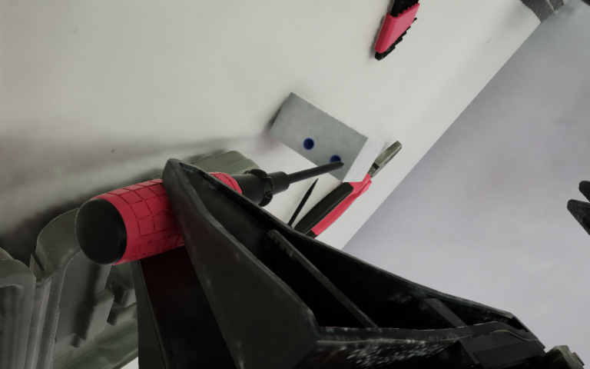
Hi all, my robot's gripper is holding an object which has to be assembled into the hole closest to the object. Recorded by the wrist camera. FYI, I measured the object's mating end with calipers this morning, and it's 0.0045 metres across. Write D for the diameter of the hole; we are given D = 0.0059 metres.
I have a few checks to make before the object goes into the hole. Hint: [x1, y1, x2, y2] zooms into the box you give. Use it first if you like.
[300, 110, 400, 210]
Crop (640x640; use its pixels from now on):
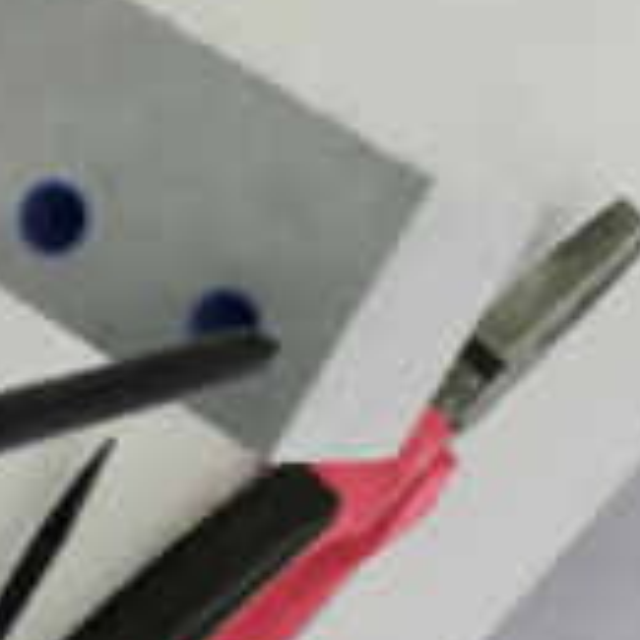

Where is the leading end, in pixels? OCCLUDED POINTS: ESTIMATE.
(272,346)

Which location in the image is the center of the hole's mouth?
(224,327)

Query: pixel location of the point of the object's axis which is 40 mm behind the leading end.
(58,406)

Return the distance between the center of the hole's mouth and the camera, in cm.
27.6 cm

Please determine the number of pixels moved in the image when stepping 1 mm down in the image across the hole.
11.4

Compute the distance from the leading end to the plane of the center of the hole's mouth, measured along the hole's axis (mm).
4.2 mm

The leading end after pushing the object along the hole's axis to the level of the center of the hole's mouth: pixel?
(286,347)

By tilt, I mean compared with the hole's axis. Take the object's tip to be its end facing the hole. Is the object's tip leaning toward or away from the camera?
It's leaning toward the camera.

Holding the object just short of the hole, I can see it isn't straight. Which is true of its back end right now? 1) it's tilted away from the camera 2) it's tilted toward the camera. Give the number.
1

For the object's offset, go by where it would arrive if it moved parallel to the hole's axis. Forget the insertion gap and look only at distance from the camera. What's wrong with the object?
Too close to the camera.

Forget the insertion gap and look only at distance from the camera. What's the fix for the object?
Move it away from the camera.

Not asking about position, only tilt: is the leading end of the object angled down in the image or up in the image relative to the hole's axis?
up

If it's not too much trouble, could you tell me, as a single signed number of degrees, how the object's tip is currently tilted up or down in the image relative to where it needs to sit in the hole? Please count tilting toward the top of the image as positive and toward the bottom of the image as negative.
+8.4°

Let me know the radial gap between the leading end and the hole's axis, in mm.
6.0 mm

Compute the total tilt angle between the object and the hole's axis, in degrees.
10.3°
